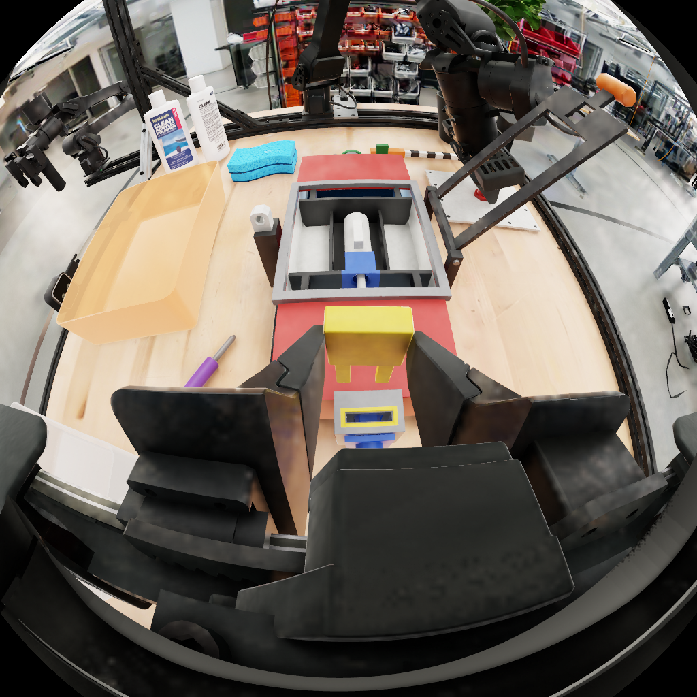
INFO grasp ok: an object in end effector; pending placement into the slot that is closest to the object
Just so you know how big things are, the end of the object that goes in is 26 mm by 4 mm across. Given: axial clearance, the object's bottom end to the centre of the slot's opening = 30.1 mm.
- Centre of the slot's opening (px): (369, 416)
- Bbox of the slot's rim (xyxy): [345, 410, 393, 423]
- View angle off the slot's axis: 14°
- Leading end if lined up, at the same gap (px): (372, 402)
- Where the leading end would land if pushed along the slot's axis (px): (361, 398)
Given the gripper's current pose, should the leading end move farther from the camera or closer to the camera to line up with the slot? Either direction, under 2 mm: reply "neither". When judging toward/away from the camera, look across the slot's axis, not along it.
Closer
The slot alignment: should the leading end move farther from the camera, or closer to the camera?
Closer
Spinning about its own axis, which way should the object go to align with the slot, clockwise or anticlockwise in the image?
It should go anticlockwise.
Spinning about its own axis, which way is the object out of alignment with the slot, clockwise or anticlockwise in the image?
It's out clockwise.
